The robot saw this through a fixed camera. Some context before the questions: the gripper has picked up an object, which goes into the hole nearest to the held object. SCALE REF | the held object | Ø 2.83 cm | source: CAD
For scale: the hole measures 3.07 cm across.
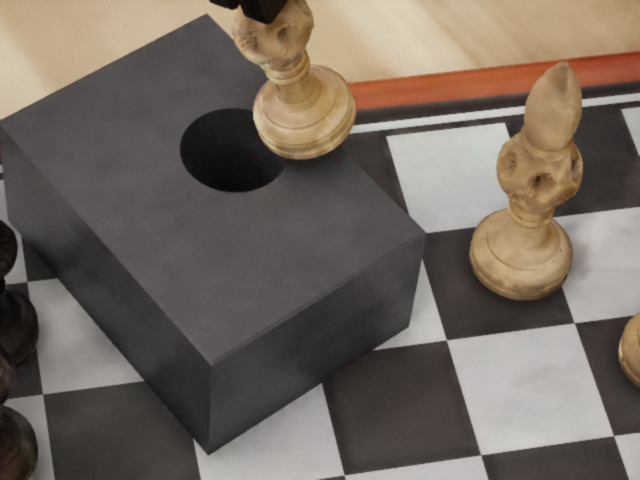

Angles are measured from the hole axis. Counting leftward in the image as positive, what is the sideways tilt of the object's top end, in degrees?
15°
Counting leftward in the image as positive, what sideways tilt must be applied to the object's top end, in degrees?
-15°
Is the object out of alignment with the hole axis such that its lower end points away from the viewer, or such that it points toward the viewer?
Away
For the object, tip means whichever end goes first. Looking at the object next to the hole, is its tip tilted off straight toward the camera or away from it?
Its tip is tilted off away from the camera.
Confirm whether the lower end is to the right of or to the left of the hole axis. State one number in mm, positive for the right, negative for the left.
19.8
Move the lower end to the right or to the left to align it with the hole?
Left
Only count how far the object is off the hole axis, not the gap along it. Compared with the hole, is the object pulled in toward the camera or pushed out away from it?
Pushed out
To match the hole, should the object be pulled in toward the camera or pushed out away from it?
Pulled in
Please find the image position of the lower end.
[307, 118]
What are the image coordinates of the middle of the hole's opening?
[234, 149]
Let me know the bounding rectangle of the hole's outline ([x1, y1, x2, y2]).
[179, 108, 288, 192]
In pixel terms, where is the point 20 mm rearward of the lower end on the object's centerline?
[291, 77]
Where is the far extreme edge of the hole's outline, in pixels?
[238, 108]
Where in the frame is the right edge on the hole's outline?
[288, 153]
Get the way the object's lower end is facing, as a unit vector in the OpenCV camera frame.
[0.20, 0.50, 0.84]
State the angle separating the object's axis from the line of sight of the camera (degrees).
36°
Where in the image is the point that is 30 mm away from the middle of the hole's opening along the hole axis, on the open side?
[237, 78]
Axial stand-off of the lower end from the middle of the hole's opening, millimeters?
8.9 mm
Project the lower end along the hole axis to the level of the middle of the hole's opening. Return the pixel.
[305, 139]
